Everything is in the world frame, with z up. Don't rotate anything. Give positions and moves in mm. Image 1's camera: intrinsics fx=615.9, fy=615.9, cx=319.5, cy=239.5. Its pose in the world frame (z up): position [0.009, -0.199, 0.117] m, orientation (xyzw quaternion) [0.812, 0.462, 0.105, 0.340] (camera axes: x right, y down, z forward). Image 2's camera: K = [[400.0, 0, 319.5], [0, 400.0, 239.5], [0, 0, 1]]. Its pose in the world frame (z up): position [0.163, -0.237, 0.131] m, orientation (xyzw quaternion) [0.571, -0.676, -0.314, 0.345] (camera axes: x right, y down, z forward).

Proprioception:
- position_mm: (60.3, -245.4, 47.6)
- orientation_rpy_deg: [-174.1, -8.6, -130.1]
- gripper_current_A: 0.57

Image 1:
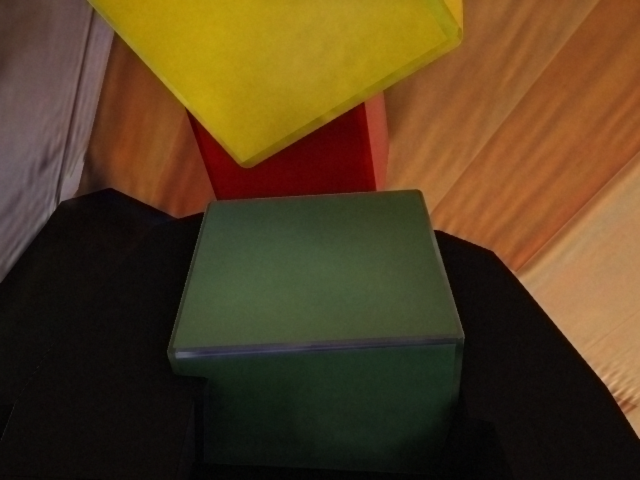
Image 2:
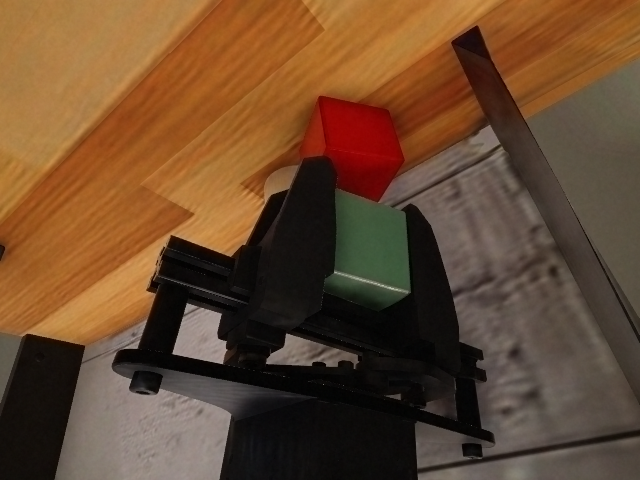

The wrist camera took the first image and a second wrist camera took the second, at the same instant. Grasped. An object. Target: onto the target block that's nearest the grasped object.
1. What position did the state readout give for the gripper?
(60.3, -245.4, 47.6)
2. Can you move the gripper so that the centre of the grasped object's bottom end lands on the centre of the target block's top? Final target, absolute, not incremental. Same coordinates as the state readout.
(53.1, -251.8, 25.0)
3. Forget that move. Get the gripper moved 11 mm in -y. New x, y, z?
(60.3, -256.4, 47.6)
